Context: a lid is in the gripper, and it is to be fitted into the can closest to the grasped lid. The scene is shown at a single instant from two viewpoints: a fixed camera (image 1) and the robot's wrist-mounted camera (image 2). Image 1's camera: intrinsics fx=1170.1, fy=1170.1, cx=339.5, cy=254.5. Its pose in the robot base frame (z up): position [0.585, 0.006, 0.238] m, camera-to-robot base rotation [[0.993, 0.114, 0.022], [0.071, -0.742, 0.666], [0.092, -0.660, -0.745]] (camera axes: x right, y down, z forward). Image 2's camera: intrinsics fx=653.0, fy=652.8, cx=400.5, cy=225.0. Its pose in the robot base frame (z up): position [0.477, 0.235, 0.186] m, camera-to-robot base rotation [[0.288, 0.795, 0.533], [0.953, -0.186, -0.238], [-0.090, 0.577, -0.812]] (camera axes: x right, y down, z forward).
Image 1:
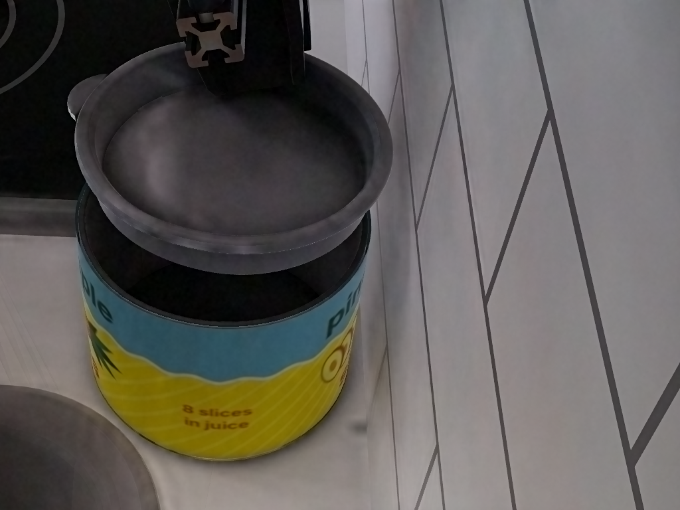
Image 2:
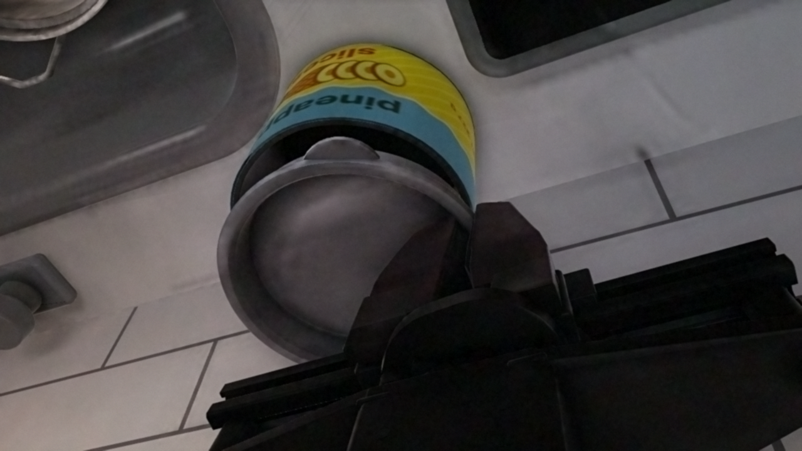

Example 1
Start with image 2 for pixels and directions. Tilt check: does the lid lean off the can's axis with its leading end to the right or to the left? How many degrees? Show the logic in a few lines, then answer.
Leading end at (360, 252)
10 mm back along its center line: (356, 278)
If it were straight, that would be at (354, 278)
The difference has a component of 1.2 px to the right
At about 4.24 px/mm, that's 1.2 / 4.24 = 0.3 mm
Its tail end leans asin(0.3 / 10) = 2° that way, so its leading end points to the left
Final answer: left, 2°
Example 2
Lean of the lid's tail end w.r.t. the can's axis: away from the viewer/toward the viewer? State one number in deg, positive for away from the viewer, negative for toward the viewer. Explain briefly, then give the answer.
Leading end at (360, 252)
10 mm back along its center line: (356, 278)
If it were straight, that would be at (354, 278)
The difference has a component of 0.3 px toward the viewer
At about 3.21 px/mm, that's 0.3 / 3.21 = 0.1 mm
Its tail end leans asin(0.1 / 10) = 1° that way, so its leading end points away from the viewer
Final answer: -1
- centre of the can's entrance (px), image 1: (225, 215)
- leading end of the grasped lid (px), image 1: (234, 175)
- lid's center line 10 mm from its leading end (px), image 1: (236, 140)
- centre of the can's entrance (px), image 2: (351, 229)
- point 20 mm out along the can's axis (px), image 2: (338, 279)
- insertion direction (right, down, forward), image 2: [0.09, -0.58, 0.81]
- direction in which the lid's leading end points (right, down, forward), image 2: [0.06, -0.58, 0.81]
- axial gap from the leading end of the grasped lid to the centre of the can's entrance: 9.1 mm
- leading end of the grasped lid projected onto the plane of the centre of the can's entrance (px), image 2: (365, 231)
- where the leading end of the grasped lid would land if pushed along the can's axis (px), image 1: (233, 204)
